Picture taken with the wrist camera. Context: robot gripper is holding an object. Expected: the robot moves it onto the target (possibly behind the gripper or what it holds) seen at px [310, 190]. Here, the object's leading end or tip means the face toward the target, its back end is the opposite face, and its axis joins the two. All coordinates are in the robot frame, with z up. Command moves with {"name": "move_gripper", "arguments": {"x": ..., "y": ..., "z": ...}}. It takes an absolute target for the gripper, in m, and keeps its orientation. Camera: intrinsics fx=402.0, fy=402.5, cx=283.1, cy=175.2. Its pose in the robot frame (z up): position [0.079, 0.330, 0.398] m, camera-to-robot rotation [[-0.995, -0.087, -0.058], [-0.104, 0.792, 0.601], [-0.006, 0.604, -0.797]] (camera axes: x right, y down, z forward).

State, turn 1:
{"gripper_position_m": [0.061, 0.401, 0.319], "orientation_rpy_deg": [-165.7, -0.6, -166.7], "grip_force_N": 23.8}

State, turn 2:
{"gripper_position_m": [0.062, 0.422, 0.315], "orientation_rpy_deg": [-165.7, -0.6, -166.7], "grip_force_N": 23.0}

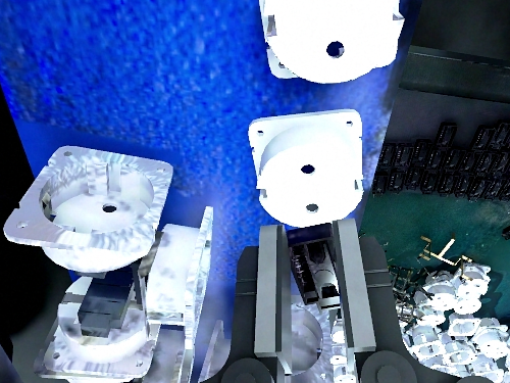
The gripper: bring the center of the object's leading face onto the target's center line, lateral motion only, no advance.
{"name": "move_gripper", "arguments": {"x": 0.066, "y": 0.411, "z": 0.315}}

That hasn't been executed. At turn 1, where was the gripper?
[0.061, 0.401, 0.319]

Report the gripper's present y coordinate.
0.422 m

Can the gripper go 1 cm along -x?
{"name": "move_gripper", "arguments": {"x": 0.052, "y": 0.422, "z": 0.315}}
